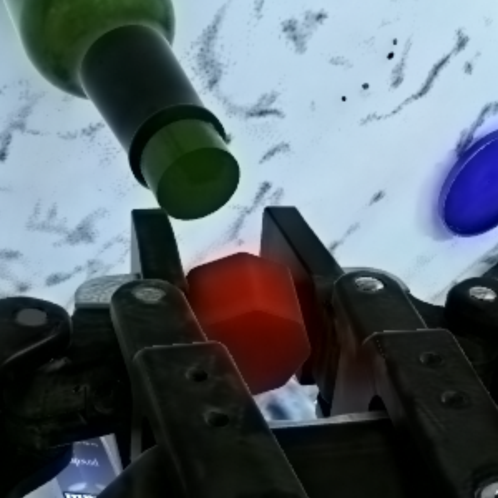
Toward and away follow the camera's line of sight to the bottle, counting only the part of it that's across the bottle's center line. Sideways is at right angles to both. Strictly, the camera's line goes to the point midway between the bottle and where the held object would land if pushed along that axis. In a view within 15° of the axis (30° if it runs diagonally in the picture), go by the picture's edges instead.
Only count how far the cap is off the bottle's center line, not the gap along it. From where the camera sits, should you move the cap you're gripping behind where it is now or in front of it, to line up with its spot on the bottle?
Behind

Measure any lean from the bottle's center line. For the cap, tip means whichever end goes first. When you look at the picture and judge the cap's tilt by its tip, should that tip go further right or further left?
The tip should go further left.

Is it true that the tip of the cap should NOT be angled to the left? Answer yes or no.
no

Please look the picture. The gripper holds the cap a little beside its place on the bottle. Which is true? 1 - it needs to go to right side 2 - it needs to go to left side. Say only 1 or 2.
1

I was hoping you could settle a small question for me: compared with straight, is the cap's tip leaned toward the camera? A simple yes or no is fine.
No

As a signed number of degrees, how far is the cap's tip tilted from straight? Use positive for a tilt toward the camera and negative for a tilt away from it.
-9°

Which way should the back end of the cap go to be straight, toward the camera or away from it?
Away from the camera, by 9°.
